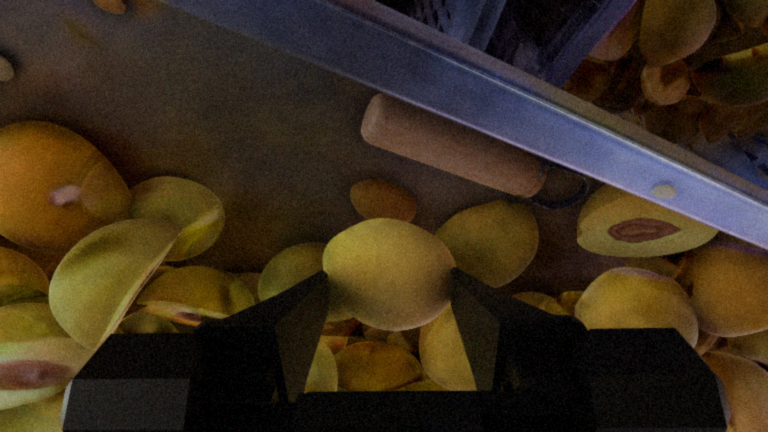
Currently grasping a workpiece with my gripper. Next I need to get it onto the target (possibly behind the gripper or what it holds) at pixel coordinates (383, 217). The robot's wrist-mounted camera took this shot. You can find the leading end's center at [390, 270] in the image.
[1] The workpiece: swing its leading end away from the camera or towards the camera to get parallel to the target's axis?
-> towards

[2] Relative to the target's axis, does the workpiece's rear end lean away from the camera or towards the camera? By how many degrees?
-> towards, 11°

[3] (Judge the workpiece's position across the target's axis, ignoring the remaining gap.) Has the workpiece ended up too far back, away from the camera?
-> Yes

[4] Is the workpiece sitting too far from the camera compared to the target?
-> Yes

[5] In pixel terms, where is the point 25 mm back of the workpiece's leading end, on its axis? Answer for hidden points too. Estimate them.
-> [391, 306]

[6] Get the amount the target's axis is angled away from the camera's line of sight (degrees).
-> 45°

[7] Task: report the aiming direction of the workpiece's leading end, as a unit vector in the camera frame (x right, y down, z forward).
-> [-0.01, -0.57, 0.82]

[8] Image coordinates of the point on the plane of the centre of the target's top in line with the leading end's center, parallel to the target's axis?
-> [388, 224]
